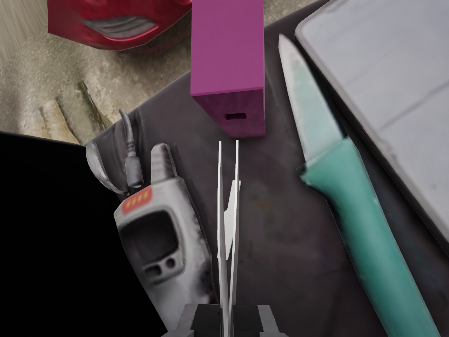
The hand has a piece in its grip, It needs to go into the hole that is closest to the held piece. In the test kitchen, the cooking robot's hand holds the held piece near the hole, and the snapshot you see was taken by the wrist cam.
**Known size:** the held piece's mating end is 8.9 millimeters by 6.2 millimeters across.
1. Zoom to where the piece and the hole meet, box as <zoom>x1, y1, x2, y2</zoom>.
<zoom>150, 90, 290, 230</zoom>
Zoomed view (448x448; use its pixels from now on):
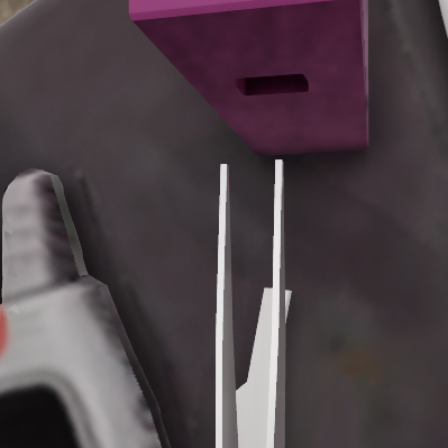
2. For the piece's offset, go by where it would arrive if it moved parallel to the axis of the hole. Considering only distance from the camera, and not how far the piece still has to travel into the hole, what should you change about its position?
Move it closer to the camera
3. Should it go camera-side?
Yes.
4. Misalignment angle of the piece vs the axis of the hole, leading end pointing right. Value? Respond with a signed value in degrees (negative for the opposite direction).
-0.4
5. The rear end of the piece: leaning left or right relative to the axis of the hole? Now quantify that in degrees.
0.4° right
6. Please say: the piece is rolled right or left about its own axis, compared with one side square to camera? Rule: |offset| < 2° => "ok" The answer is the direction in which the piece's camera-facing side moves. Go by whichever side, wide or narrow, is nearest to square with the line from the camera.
Left
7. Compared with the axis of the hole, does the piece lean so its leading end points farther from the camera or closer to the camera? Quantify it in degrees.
6.0° farther
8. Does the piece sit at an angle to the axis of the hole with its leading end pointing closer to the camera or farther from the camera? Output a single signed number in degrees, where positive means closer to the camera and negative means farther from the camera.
-6.0
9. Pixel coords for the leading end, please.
(251, 162)
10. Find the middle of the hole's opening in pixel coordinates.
(272, 85)
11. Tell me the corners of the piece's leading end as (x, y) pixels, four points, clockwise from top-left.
(220, 163), (281, 159), (283, 161), (223, 166)
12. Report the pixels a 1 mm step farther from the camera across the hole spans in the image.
2.4
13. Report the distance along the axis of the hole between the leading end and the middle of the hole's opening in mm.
11 mm
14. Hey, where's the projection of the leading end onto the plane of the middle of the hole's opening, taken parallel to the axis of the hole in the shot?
(252, 89)
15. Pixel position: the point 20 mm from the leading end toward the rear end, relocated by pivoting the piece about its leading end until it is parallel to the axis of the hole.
(250, 303)
